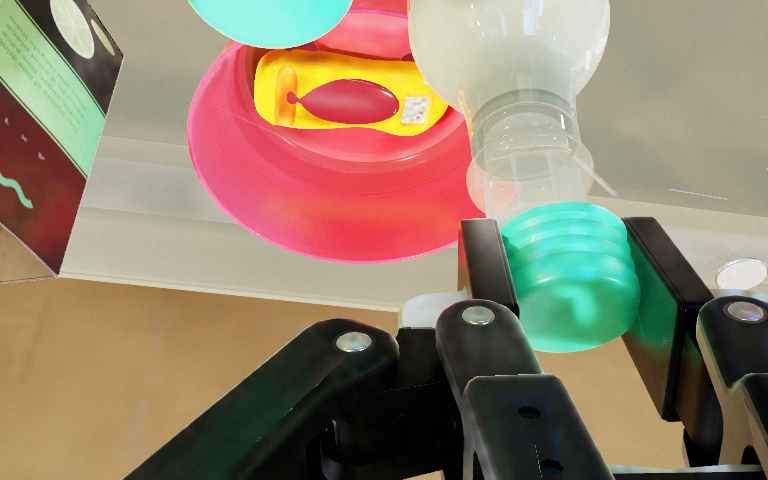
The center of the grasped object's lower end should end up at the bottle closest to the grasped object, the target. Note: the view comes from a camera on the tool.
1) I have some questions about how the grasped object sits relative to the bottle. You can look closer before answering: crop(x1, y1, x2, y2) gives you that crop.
crop(380, 110, 660, 390)
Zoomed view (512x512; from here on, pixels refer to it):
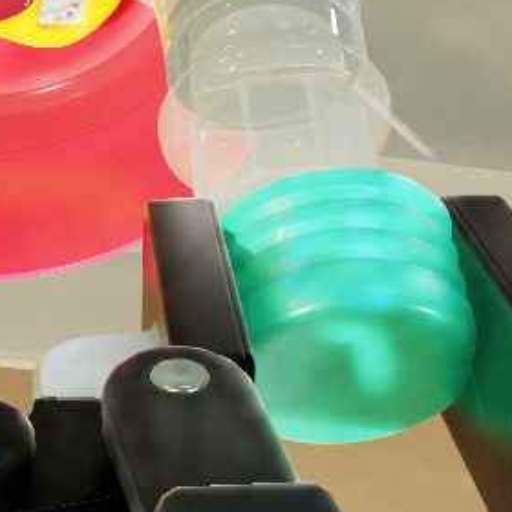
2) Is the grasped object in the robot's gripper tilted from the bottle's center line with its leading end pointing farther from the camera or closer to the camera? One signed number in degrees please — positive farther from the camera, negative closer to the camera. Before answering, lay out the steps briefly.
If it were straight, the grasped object would be seen about 50° from end-on
It's seen about 52° from end-on
Its tail end leans 52 - 50 = 2° farther from the camera, so its leading end points closer to the camera
Final answer: -2
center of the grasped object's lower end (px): (325, 245)
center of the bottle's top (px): (289, 230)
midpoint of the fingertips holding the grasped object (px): (320, 278)
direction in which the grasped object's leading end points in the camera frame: [-0.01, -0.78, 0.63]
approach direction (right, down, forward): [0.01, -0.75, 0.66]
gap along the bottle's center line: 2.3 mm
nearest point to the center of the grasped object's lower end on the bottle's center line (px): (292, 247)
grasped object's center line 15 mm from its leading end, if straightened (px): (344, 361)
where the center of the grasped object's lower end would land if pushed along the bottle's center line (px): (323, 228)
